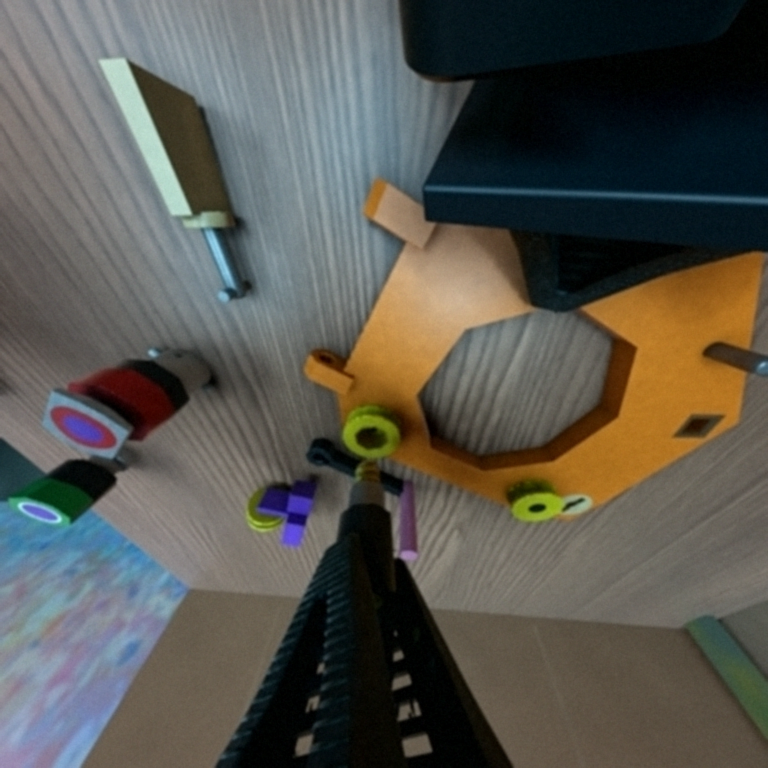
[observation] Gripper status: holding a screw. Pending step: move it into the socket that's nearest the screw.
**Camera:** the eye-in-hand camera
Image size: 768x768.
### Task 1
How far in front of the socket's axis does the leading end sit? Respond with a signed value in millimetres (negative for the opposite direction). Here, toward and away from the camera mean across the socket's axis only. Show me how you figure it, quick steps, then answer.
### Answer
Leading end at (368, 466), socket at (371, 439)
Gap along the axis ≈ 19.2 mm
Pushed straight in, it lands at (371, 439)
Its miss has a component of 0.1 px toward the viewer
Scale that way ≈ 1.21 px/mm
Offset = 0.1 / 1.21 = 0.1 mm
Answer: 0.1
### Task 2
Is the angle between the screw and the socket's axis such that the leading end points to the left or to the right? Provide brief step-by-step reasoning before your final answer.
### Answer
Leading end at (368, 466)
30 mm back along its center line: (365, 524)
If it were straight, that would be at (359, 527)
The difference has a component of 6.2 px to the right
At about 2.47 px/mm, that's 6.2 / 2.47 = 2.5 mm
Its back end leans asin(2.5 / 30) = 5° that way, so its leading end points to the left
Answer: left
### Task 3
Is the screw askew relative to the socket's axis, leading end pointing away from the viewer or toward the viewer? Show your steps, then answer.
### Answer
Leading end at (368, 466)
30 mm back along its center line: (365, 524)
If it were straight, that would be at (359, 527)
The difference has a component of 3.4 px toward the viewer
At about 1.26 px/mm, that's 3.4 / 1.26 = 2.7 mm
Its back end leans asin(2.7 / 30) = 5° that way, so its leading end points away from the viewer
Answer: away
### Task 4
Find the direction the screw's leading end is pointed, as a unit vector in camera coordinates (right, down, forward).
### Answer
[-0.03, -0.46, 0.89]
